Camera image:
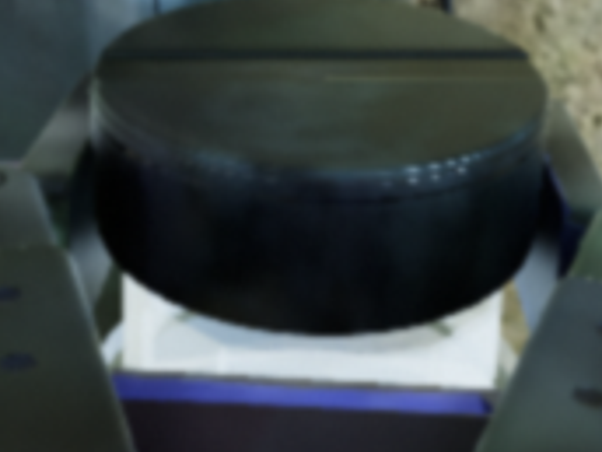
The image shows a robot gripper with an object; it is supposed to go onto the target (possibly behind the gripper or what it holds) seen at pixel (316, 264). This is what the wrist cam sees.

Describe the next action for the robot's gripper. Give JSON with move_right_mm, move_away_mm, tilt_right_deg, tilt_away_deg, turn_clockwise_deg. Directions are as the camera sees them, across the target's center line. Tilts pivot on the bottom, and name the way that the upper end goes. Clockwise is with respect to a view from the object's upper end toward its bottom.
{"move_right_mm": 0.5, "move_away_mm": -0.1, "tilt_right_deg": 0, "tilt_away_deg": 7, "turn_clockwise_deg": 0}

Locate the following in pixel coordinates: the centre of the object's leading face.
(315, 204)

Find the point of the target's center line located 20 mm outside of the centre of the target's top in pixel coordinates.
(323, 117)

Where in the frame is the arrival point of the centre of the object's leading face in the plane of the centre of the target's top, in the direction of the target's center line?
(313, 263)
